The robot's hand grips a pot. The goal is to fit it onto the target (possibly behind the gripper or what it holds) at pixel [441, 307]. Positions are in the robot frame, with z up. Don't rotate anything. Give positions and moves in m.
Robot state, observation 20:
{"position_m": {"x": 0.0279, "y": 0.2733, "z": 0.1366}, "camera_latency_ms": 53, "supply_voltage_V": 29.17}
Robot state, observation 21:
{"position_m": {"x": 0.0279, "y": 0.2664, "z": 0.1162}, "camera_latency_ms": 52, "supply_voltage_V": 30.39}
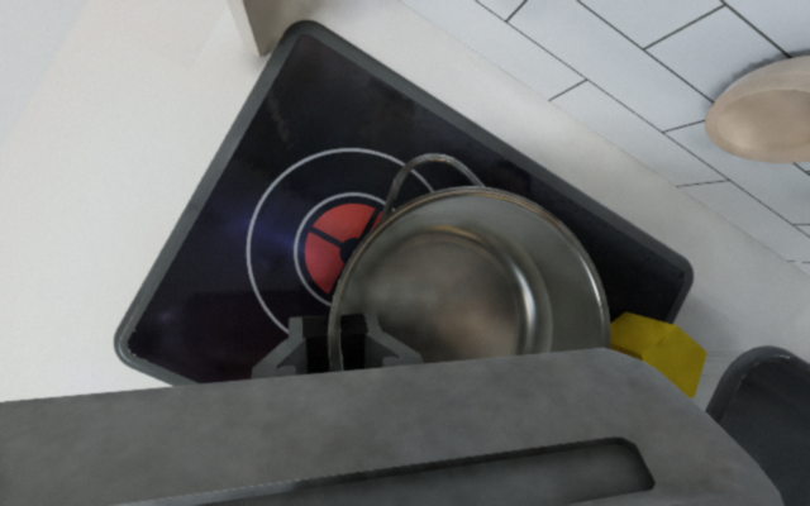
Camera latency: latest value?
52 ms
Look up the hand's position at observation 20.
{"x": 0.0279, "y": 0.2733, "z": 0.1366}
